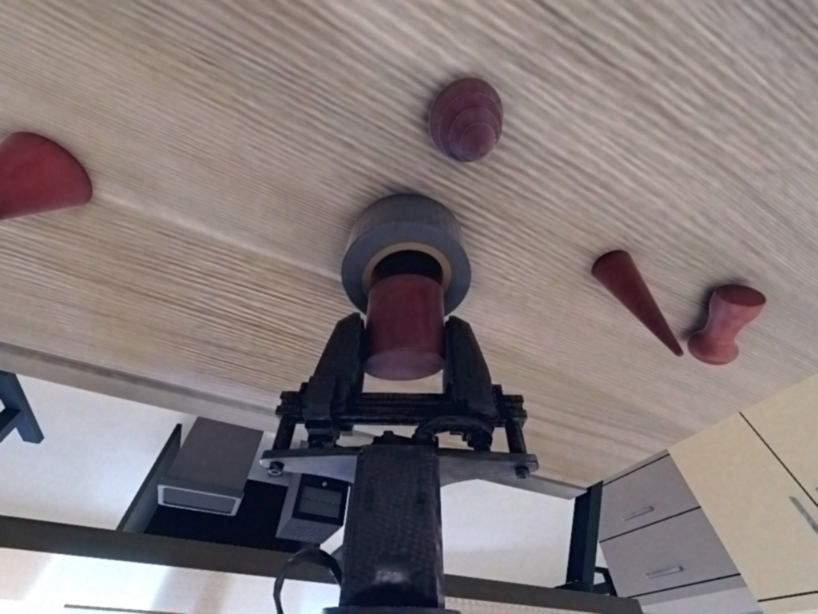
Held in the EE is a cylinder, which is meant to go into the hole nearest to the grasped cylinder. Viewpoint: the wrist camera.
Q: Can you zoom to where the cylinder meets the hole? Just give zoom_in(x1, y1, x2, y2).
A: zoom_in(350, 220, 540, 410)
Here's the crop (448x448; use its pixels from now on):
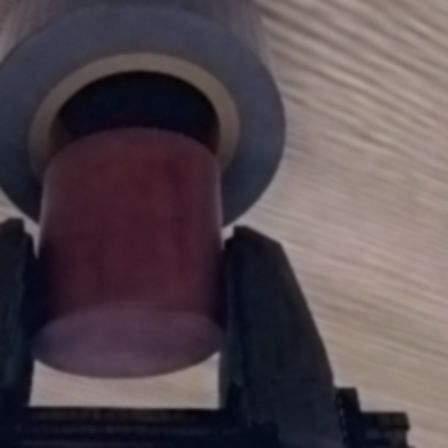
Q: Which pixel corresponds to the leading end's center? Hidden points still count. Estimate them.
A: (130, 179)
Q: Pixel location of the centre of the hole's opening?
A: (132, 144)
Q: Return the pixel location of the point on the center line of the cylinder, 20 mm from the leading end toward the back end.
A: (128, 257)
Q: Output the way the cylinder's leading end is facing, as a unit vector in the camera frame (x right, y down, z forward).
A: [0.02, -0.85, 0.53]
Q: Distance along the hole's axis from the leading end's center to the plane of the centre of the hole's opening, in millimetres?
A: 8.2 mm
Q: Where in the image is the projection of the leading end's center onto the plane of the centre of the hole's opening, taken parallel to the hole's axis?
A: (131, 157)
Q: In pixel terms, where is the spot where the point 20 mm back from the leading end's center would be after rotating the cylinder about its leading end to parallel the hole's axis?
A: (129, 239)
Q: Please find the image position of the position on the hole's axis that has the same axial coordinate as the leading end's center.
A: (131, 166)
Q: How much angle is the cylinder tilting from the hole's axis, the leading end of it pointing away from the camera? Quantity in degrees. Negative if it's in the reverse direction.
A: -17
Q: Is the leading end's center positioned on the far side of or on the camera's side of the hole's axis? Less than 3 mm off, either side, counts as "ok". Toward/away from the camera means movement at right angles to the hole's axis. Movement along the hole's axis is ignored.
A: Far side
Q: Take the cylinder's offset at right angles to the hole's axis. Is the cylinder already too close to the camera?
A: No
